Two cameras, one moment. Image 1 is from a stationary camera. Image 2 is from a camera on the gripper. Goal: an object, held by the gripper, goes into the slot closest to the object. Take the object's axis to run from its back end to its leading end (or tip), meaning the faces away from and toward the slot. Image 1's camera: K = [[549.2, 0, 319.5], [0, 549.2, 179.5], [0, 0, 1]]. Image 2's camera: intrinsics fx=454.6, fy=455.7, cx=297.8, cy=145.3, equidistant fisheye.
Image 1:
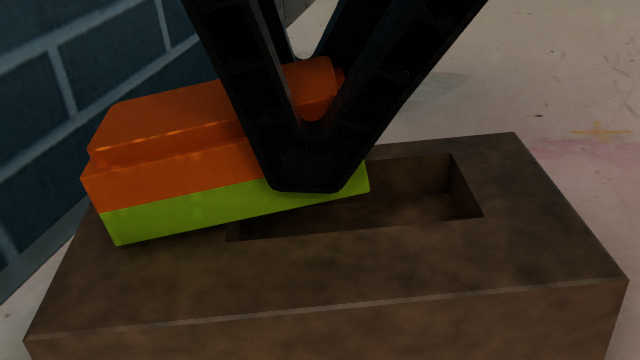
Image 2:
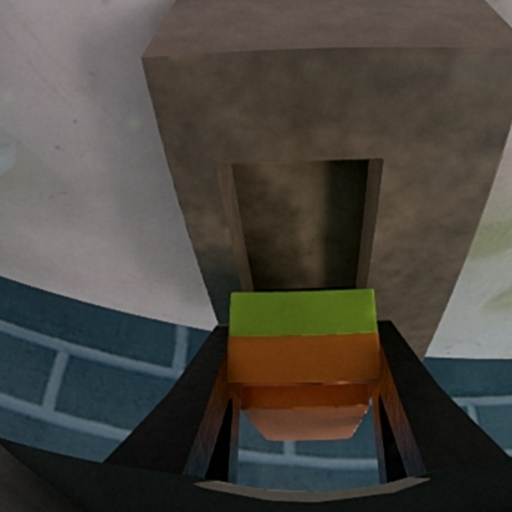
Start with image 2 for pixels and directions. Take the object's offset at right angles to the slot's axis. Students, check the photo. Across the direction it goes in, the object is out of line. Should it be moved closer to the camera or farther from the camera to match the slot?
Closer
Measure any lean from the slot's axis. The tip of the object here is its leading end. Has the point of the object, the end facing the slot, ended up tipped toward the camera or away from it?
Toward the camera
